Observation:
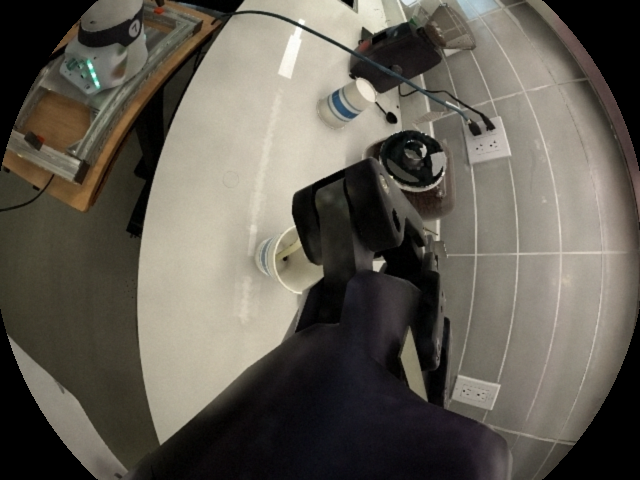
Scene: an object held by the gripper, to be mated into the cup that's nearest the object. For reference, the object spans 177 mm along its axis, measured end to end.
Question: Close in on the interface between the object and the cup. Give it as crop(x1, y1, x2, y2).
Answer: crop(220, 170, 350, 300)
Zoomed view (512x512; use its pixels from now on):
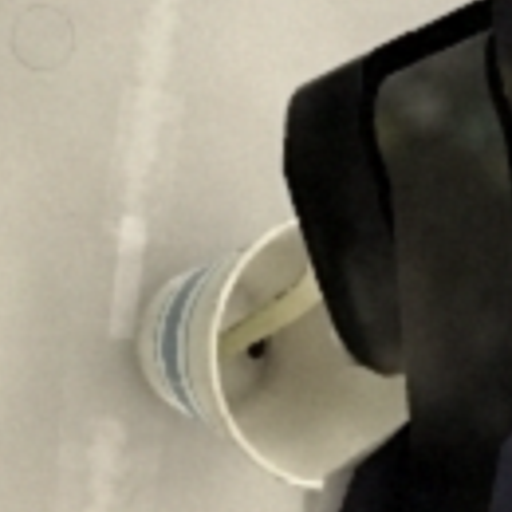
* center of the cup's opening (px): (338, 351)
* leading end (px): (338, 348)
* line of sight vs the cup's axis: 31°
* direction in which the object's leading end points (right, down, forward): [-0.56, 0.10, 0.82]
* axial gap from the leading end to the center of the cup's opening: 1.2 mm
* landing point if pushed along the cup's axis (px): (336, 348)
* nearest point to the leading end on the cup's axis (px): (341, 351)
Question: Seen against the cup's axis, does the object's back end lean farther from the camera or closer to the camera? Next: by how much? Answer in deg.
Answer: Hard to tell from this view: somewhere between 8° closer and 35° farther. A closer look or another angle would help.
